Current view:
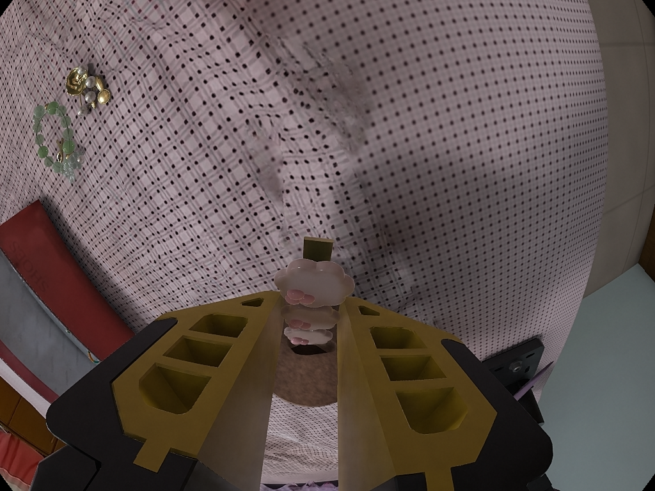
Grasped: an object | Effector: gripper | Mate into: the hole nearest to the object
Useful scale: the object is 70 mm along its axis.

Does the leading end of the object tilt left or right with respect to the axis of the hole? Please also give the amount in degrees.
1 degree right
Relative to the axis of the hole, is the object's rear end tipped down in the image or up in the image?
Up
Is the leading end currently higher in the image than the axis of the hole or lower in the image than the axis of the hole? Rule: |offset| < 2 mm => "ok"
ok
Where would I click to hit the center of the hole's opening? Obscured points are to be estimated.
(312, 344)
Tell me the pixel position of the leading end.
(307, 341)
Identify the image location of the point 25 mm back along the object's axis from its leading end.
(309, 324)
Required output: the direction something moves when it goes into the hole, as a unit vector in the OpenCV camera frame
[-0.12, 0.50, 0.86]
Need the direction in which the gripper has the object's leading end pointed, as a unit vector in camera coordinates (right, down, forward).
[-0.10, 0.57, 0.82]
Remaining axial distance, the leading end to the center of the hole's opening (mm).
Unclear from nearly end-on: probably 0 to 13 mm. A look from the side would settle it.
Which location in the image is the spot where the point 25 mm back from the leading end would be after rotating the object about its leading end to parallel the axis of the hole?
(310, 329)
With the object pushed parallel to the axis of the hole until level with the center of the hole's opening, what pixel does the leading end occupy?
(307, 343)
